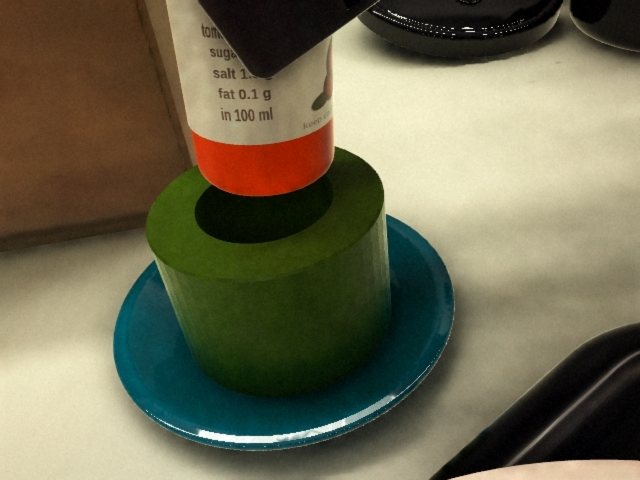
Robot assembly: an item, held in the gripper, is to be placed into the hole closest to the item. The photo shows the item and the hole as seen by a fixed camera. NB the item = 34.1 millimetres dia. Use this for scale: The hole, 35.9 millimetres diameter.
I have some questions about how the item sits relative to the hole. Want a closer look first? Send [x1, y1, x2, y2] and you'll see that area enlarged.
[100, 0, 420, 320]
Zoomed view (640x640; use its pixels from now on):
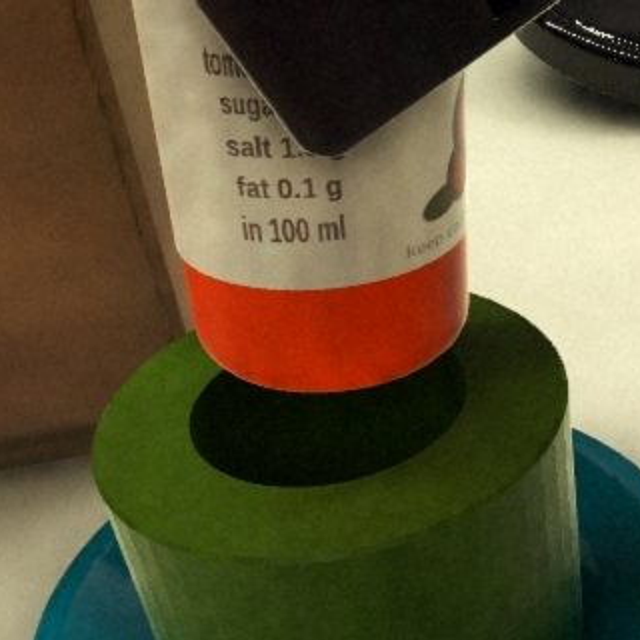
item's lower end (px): (333, 334)
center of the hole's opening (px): (328, 398)
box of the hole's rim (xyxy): [189, 324, 466, 487]
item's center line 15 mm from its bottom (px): (322, 220)
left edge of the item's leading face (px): (204, 349)
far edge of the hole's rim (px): (314, 329)
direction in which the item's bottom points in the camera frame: [0.04, 0.81, 0.58]
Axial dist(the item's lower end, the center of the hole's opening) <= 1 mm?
no
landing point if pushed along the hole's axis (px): (345, 391)
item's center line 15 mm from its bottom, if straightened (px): (311, 223)
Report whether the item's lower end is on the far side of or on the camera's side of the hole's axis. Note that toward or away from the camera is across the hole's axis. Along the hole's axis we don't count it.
far side
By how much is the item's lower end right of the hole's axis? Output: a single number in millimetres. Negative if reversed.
2.4
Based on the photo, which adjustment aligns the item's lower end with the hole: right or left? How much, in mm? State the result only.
left, 2.4 mm
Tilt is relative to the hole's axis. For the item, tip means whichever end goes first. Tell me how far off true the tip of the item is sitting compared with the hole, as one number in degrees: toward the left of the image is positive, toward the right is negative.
5°
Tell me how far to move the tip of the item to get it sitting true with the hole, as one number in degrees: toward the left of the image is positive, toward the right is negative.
-5°
